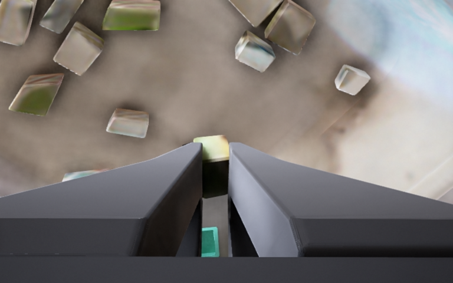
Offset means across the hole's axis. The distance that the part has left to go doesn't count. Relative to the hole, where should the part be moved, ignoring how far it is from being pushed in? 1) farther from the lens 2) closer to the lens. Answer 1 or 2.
2
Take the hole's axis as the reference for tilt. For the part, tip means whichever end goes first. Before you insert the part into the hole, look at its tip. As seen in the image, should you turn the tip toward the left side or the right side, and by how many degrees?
The right side, 5 degrees
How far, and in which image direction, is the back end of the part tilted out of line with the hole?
5° to the right
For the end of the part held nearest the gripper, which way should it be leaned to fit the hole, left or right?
left
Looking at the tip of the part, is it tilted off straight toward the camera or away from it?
Away
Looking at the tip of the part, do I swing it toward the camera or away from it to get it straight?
Toward
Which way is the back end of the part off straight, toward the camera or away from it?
Toward the camera, by 11°.
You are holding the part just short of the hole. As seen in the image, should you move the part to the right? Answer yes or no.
No
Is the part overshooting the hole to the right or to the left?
right
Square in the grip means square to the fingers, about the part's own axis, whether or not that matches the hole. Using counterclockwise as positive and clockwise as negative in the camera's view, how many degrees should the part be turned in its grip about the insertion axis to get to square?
-12°
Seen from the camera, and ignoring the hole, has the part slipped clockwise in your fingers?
No
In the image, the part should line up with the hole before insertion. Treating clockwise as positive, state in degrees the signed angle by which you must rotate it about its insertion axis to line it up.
+9°
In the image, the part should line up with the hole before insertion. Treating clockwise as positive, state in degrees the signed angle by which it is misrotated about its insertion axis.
-9°
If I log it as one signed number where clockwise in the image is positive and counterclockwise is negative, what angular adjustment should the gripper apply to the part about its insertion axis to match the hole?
9°
